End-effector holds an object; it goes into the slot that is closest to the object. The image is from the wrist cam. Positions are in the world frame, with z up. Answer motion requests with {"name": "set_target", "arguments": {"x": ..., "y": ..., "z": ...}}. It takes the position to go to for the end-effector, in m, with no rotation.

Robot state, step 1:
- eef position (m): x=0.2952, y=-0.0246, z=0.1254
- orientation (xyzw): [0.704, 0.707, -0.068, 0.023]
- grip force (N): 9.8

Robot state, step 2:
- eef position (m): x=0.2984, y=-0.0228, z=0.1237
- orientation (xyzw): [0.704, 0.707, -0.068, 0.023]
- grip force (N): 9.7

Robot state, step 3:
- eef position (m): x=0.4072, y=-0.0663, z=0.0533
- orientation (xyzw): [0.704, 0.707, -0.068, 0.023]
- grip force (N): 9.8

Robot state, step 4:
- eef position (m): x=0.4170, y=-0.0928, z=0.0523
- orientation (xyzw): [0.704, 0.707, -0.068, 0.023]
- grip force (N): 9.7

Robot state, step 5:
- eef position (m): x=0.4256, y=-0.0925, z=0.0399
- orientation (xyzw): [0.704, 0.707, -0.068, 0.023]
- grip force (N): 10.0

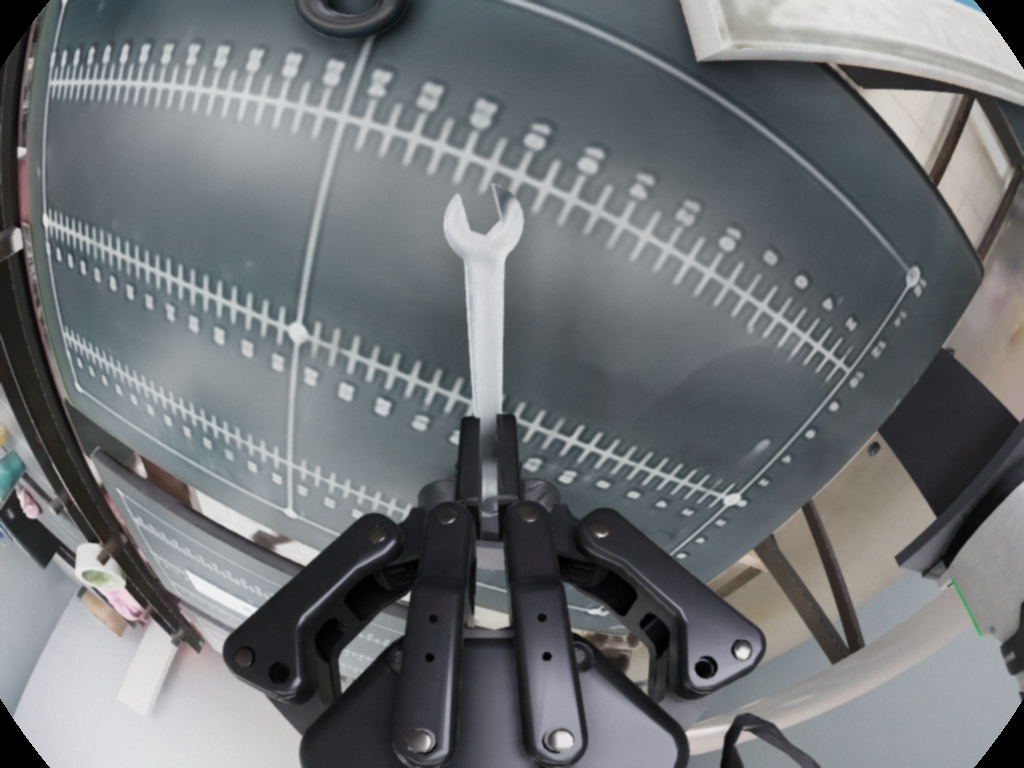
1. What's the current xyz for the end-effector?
x=0.4256, y=-0.0925, z=0.0399
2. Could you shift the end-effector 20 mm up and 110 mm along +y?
{"name": "set_target", "arguments": {"x": 0.4256, "y": 0.0175, "z": 0.0599}}
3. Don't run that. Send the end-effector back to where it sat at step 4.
{"name": "set_target", "arguments": {"x": 0.4170, "y": -0.0928, "z": 0.0523}}
